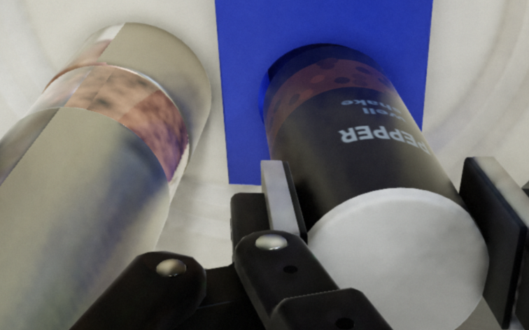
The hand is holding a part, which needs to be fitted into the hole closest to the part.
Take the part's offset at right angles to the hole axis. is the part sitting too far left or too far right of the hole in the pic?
too far right
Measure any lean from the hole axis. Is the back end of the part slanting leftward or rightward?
It slants rightward.
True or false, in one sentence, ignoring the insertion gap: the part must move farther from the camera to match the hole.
True, it must move farther from the camera.
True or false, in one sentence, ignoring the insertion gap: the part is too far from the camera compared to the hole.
False, it is not too far from the camera.
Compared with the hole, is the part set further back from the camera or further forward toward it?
Further forward
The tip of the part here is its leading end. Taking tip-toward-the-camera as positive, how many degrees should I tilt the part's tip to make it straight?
6.7 degrees
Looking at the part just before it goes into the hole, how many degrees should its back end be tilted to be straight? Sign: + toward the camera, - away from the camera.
-6.7°
